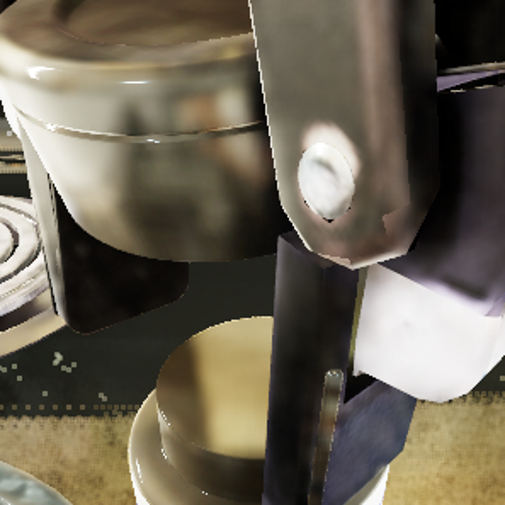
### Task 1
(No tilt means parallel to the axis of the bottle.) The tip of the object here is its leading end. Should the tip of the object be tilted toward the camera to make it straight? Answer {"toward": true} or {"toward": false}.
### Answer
{"toward": true}

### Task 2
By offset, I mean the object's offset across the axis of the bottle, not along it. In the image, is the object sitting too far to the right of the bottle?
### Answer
No

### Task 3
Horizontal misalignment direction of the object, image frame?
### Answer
left

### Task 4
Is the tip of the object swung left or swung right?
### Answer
It's swung right.

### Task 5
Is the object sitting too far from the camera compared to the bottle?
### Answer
No

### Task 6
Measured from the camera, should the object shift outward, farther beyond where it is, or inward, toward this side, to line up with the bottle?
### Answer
Outward
